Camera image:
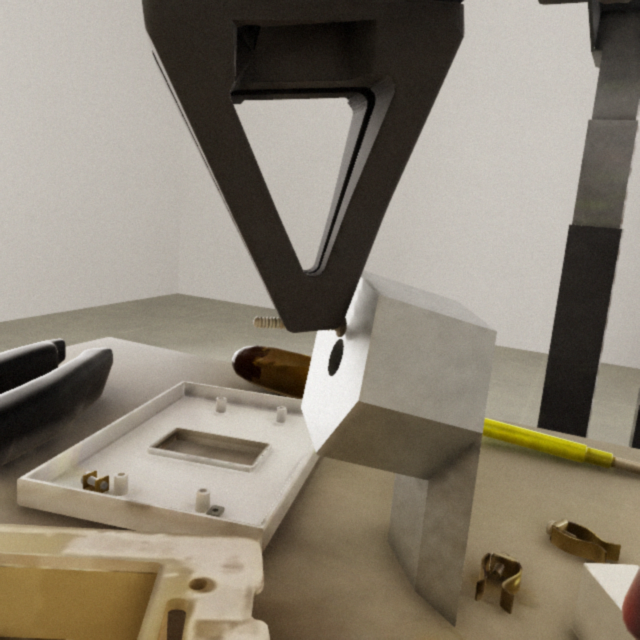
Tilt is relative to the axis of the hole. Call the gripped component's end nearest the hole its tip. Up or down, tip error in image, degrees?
Up 14°
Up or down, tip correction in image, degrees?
Down 14°
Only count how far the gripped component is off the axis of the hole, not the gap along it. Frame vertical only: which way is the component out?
Toward the top
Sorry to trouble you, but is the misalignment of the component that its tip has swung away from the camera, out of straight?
No
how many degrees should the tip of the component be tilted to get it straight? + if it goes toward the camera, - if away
-4°
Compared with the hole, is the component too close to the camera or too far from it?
Too close
